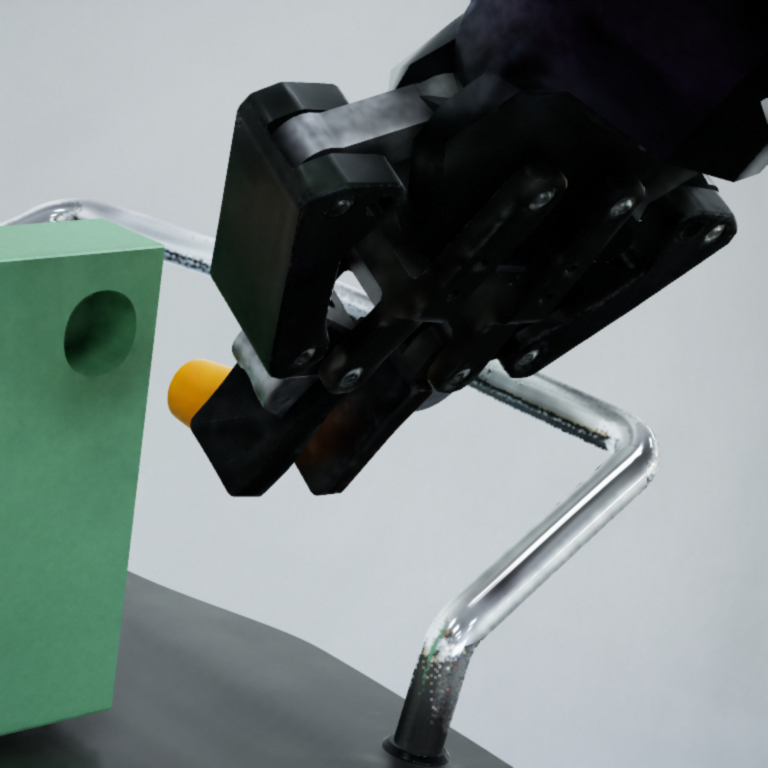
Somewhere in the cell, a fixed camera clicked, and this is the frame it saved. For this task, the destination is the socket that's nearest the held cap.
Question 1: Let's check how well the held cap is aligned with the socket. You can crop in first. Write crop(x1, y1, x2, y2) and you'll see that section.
crop(30, 200, 280, 450)
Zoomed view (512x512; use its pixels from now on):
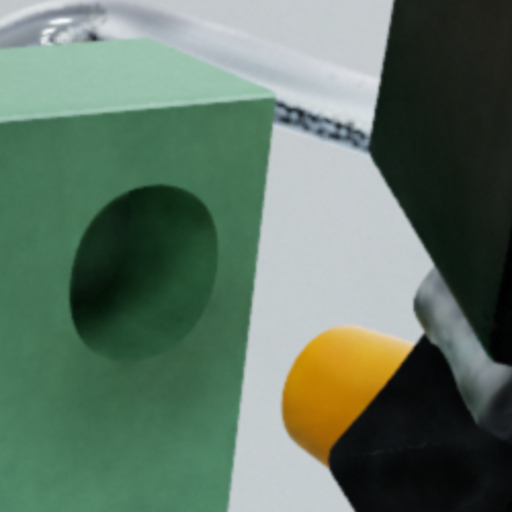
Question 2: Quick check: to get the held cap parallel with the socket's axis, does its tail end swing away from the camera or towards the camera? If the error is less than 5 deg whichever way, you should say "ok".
ok
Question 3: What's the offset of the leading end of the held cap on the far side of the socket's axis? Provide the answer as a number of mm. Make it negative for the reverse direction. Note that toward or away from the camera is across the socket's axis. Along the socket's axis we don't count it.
5.5
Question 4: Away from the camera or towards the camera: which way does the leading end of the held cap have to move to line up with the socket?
towards
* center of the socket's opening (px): (144, 273)
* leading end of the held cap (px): (331, 387)
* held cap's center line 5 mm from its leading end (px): (360, 402)
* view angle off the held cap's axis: 46 deg
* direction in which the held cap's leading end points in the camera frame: [-0.69, -0.32, 0.65]
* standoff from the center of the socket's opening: 29.5 mm
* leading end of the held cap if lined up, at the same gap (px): (308, 351)
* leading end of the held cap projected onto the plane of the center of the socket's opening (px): (168, 308)
